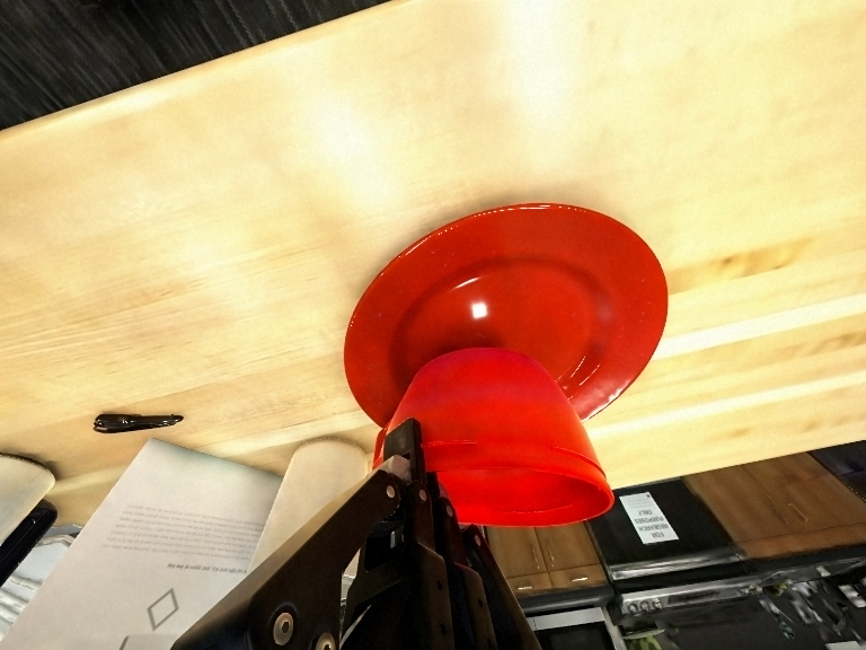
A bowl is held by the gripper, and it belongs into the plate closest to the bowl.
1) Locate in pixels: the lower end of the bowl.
(478, 385)
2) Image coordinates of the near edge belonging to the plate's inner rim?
(464, 227)
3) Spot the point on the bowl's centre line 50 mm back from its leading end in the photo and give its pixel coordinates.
(482, 451)
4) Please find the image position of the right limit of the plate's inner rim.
(661, 318)
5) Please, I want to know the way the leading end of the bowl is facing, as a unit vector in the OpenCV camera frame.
[0.06, -0.73, 0.68]
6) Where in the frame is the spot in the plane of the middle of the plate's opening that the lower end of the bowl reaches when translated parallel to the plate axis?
(474, 371)
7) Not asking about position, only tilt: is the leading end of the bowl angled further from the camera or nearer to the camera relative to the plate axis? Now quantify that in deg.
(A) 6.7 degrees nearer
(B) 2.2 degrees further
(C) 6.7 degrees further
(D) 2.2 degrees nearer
A
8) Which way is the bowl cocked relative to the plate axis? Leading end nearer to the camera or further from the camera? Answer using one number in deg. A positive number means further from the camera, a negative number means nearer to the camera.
-6.7
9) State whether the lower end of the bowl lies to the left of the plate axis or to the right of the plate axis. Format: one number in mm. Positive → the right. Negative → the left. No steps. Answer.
-24.5
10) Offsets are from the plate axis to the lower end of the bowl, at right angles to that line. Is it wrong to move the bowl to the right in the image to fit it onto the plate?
No
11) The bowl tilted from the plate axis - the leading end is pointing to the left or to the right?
right
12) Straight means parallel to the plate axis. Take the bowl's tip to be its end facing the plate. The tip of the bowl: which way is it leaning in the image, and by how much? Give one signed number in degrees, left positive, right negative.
-11.3°
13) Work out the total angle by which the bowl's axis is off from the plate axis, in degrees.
13.1 degrees
